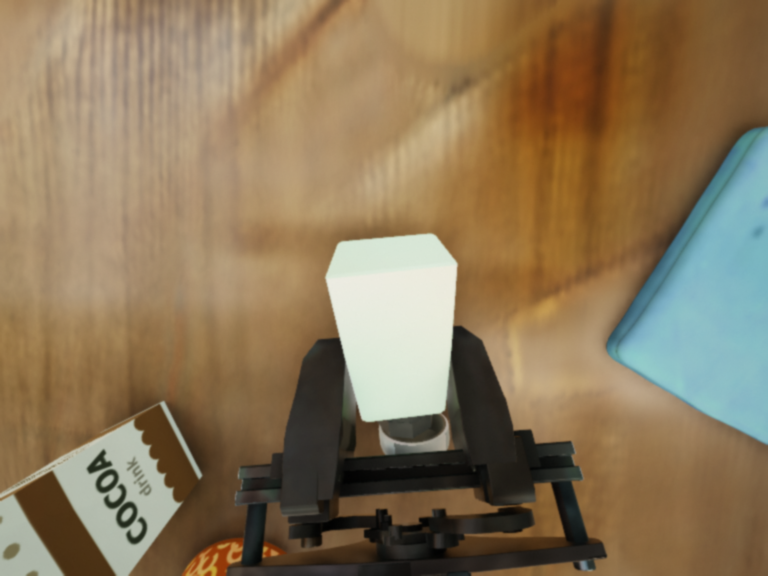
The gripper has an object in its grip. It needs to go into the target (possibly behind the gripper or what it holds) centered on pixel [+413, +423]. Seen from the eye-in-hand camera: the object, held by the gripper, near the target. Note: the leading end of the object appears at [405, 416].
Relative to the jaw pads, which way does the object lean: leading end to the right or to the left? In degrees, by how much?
0°

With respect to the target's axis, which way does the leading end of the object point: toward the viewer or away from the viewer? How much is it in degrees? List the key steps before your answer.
If it were straight, the object would be seen about 60° from end-on
It's seen about 46° from end-on
Its rear end leans 60 - 46 = 14° toward the viewer, so its leading end points away from the viewer
So: Away, 14°

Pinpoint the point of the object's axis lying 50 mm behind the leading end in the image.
[396, 302]

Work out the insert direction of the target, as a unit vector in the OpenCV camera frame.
[0.09, 0.99, 0.15]

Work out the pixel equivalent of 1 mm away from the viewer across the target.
1.4

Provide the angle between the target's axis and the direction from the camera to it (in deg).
59°

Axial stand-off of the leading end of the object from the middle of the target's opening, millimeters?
3.4 mm

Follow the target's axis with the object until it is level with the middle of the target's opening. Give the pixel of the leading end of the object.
[405, 424]

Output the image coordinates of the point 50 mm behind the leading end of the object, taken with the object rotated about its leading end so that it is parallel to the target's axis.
[395, 291]
